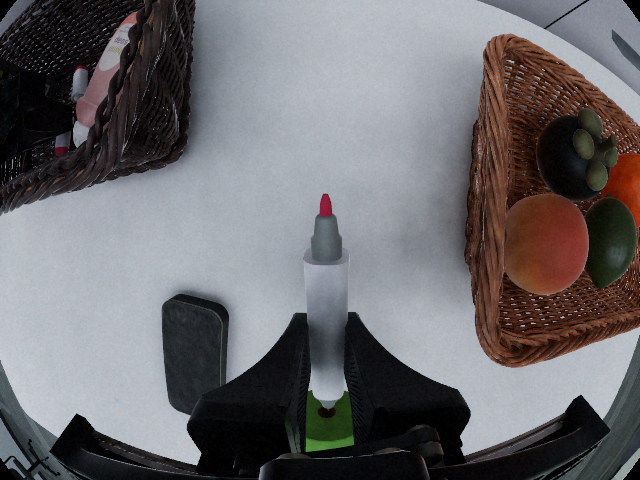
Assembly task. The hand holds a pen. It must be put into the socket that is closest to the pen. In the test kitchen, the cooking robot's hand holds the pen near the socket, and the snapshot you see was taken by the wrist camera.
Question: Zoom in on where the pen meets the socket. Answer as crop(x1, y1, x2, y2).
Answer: crop(270, 360, 370, 460)
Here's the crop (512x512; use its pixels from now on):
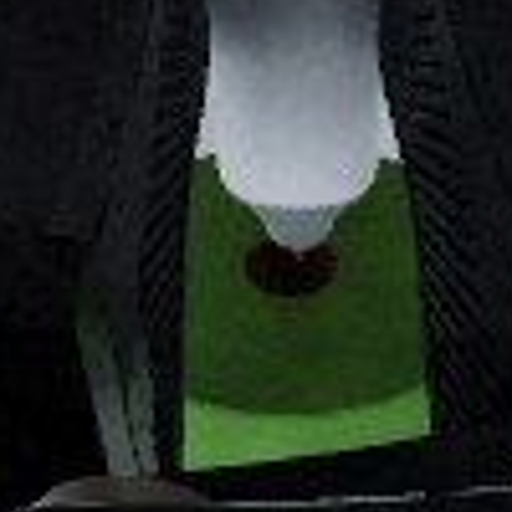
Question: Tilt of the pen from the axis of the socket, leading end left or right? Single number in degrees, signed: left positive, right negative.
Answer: -0.5
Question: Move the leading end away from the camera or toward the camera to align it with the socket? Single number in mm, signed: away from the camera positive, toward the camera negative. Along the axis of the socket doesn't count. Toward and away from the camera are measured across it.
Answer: 4.1
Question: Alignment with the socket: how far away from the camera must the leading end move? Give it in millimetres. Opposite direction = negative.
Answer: 4.1
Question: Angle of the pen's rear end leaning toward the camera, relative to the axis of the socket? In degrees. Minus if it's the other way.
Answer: 16.3
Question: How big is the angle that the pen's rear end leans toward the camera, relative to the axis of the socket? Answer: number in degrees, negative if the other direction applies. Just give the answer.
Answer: 16.3
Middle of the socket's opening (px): [291, 265]
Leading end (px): [299, 258]
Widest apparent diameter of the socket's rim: 96 px
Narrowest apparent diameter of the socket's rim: 61 px
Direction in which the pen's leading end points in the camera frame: [0.02, 0.93, 0.38]
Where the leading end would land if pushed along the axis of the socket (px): [298, 288]
